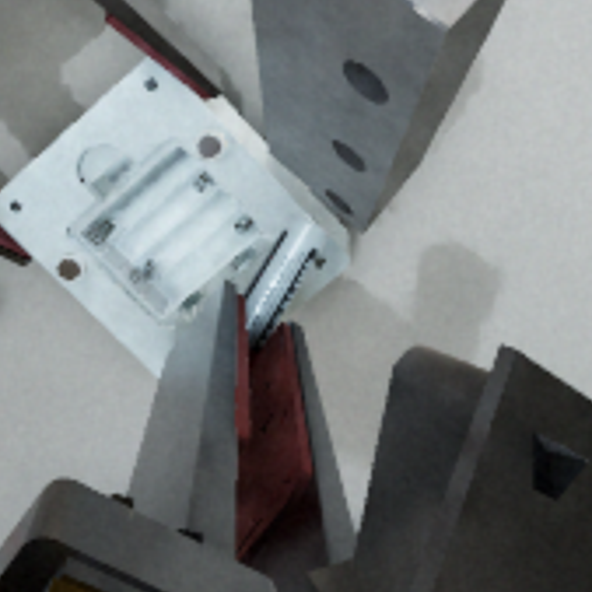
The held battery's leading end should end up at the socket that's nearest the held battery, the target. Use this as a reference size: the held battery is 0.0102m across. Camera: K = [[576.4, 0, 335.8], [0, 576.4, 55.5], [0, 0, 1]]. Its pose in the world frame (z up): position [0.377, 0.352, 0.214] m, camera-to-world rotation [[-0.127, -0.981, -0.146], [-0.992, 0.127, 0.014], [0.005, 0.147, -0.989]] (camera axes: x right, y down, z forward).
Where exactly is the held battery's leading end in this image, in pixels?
(312, 222)

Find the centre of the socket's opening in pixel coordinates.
(348, 156)

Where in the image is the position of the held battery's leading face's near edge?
(313, 221)

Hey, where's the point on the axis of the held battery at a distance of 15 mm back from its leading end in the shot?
(277, 279)

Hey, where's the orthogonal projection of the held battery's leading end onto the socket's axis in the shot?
(303, 208)

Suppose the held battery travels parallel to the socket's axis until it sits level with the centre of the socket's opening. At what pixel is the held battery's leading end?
(356, 170)

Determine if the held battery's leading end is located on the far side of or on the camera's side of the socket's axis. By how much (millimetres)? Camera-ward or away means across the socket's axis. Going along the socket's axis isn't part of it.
Can't tell exactly from this view: somewhere between 0.0 mm and 11.0 mm to the far side. I'd look again from closer, or from another side.

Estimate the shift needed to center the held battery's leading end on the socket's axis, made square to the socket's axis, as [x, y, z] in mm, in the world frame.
[4.8, 1.5, 2.5]

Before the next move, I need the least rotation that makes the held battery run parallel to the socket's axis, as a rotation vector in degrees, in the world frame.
[1, 8, -10]

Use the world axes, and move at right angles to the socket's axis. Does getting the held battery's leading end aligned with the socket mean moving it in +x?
Yes

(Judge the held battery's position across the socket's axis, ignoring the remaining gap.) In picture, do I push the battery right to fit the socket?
No

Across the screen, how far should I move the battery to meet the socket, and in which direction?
3.8 mm to the left

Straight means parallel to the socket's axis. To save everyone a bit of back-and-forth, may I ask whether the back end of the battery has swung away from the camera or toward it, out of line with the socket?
Away
